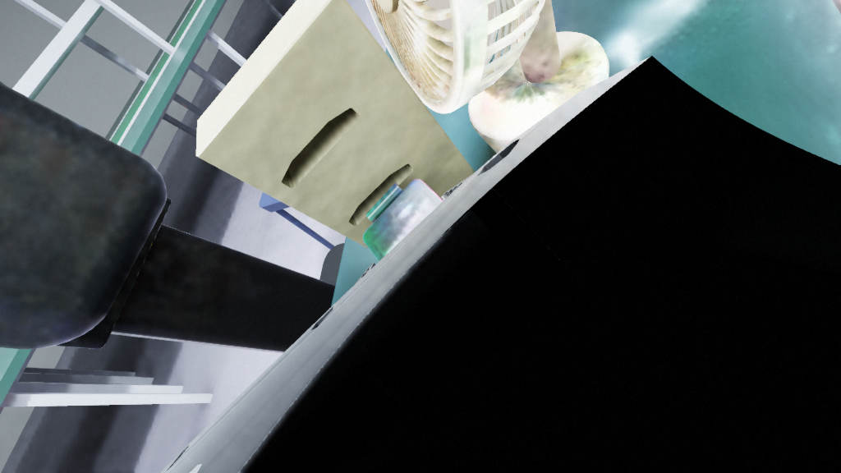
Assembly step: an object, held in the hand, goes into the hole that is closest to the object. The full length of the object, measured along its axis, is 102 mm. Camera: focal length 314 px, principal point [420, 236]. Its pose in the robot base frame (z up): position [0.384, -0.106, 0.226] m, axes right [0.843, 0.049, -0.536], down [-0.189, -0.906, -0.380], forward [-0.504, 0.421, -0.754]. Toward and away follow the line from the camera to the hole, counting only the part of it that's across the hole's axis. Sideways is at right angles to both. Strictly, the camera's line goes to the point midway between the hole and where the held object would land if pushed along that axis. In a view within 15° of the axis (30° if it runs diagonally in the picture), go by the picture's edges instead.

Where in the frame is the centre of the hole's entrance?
[379, 194]
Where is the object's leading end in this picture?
[382, 199]
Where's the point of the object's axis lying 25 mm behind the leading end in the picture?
[405, 226]
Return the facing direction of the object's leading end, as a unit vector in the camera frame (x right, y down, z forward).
[-0.59, -0.66, 0.47]
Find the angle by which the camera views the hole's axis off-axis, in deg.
41 degrees
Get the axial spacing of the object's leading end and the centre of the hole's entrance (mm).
5.0 mm
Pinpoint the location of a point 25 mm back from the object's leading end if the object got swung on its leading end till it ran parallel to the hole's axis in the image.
[398, 225]
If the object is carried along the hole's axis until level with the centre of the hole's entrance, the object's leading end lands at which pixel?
[379, 194]
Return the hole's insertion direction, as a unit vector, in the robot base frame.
[-0.56, 0.83, 0.00]
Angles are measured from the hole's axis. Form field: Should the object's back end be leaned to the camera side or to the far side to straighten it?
The back end should be leaned 11° to the camera side.
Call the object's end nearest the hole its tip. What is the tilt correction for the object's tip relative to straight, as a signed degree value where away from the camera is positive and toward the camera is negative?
+11°
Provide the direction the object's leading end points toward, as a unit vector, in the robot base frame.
[-0.61, 0.77, 0.21]
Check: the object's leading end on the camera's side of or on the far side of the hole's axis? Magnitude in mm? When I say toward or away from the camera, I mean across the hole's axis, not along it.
Camera's side, 0.2 mm
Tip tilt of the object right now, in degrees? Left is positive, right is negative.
+7°
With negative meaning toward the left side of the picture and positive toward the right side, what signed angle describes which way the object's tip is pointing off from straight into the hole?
-7°
